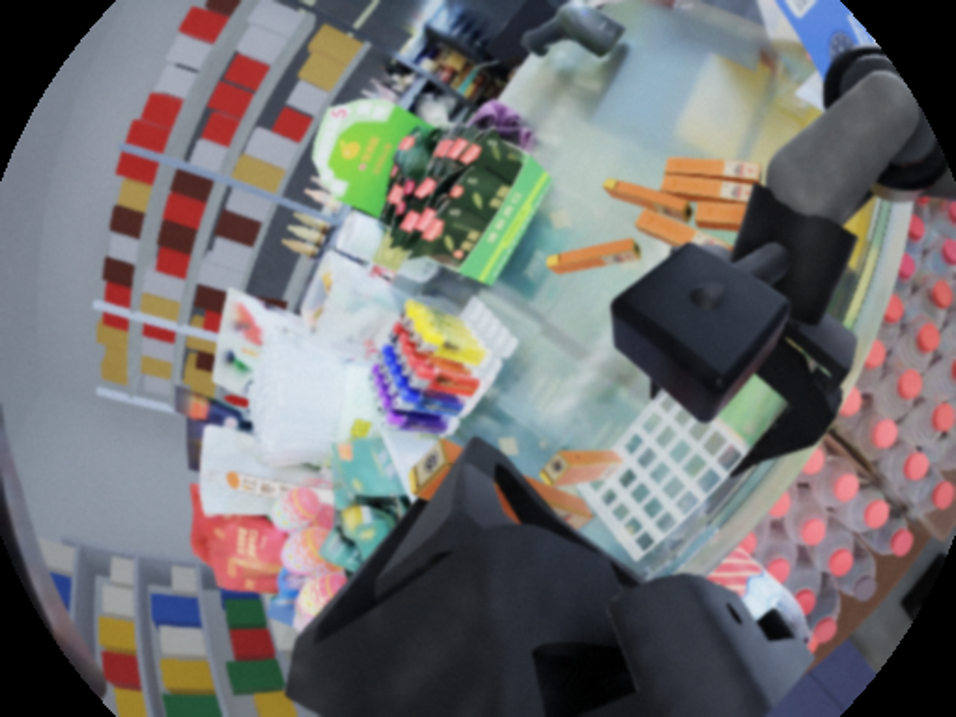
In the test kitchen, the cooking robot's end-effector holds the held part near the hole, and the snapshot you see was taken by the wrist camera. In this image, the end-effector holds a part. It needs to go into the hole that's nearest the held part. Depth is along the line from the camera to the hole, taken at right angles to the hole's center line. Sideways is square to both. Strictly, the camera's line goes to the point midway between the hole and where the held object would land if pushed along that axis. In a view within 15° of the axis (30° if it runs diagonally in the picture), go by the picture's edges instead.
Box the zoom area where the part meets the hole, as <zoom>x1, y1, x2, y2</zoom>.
<zoom>480, 420, 700, 640</zoom>
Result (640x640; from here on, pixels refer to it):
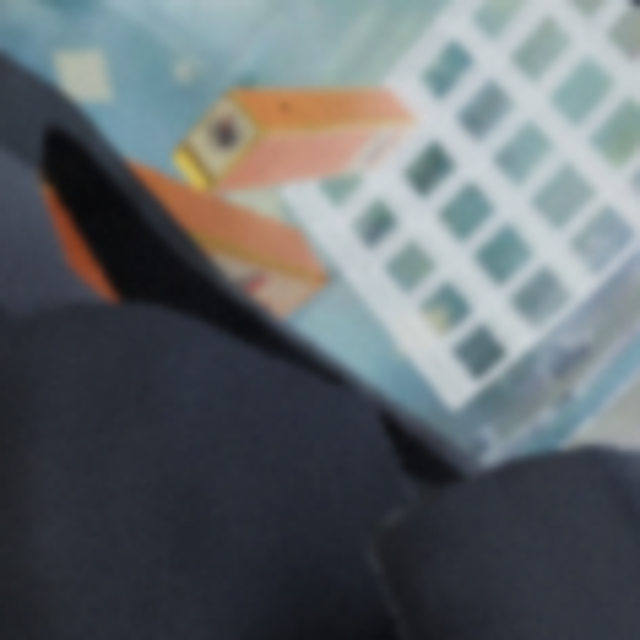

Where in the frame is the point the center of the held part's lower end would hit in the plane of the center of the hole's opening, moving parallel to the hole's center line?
(459, 227)

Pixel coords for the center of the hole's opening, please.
(451, 217)

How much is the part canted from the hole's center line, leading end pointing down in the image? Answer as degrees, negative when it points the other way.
+18

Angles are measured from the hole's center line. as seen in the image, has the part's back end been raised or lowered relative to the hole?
it's been raised.

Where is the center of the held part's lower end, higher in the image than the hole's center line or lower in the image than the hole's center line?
lower

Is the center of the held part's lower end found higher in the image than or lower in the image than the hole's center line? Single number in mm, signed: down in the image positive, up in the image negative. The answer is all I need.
+2.8

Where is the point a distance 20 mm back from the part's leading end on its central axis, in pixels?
(198, 264)

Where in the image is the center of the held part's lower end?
(274, 287)

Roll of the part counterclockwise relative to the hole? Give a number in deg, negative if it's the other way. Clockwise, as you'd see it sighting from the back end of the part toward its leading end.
-1

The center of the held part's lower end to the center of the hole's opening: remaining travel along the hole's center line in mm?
Unclear from this far: about 78 to 103 mm. A closer look would help.

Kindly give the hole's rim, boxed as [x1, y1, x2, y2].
[405, 168, 497, 265]

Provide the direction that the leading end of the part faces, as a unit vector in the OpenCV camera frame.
[0.72, 0.48, 0.49]
